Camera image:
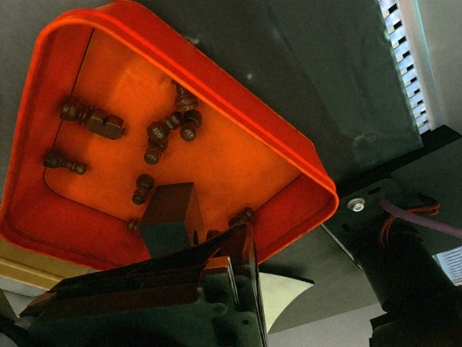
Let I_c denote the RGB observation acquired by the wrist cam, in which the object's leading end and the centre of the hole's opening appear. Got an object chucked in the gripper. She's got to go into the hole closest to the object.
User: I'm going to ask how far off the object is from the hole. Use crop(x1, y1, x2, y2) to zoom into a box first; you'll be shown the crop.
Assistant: crop(150, 200, 250, 300)
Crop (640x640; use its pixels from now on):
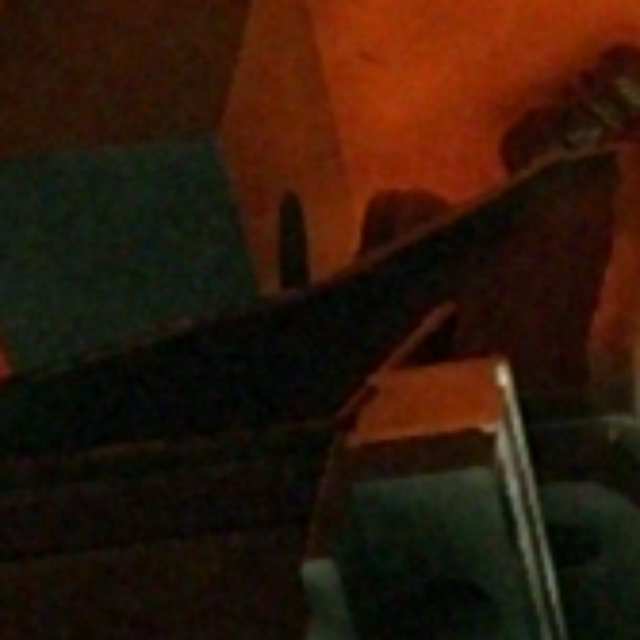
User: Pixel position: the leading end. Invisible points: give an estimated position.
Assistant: [383, 253]
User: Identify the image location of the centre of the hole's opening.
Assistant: [294, 258]
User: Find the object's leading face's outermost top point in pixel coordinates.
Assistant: [382, 186]
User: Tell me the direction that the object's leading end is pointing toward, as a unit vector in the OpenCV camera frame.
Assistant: [-0.95, 0.12, 0.29]
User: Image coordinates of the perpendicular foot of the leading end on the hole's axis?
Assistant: [383, 249]
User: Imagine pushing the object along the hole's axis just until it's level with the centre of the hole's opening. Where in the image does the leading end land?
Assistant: [293, 262]
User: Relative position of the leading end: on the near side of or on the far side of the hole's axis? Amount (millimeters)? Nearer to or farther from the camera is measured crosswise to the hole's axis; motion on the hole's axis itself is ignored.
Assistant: Unclear from this view: probably between 3.0 mm to the near side and 7.0 mm to the far side. I'd look again from closer, or from another side.
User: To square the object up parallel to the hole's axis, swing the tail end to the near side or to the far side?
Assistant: far side
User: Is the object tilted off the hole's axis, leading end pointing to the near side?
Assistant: no
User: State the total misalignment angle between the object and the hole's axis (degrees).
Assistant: 14 degrees
